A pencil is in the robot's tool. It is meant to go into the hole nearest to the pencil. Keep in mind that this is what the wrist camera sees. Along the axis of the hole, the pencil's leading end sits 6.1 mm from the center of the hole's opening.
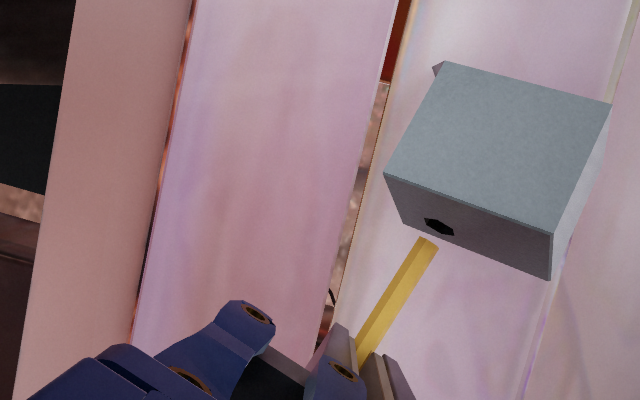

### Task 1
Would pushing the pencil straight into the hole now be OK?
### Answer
No. Swing the pencil's back end 5 deg right and 11 deg to the near side, pivoting on its leading end. Move the pencil 3 mm to the far side. Then guide it straight in.

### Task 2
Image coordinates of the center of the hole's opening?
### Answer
(439, 226)

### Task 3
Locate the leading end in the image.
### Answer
(429, 242)

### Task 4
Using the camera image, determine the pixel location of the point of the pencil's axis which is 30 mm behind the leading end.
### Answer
(370, 335)

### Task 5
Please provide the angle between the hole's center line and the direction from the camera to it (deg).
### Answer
71 deg

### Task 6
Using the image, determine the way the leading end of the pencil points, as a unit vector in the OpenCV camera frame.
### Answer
[0.54, -0.84, 0.08]

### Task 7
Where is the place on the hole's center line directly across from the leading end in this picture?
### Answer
(429, 245)

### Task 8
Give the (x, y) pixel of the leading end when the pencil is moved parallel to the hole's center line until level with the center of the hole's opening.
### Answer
(439, 223)

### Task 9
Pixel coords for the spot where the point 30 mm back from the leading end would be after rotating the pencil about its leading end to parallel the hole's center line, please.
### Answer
(378, 339)
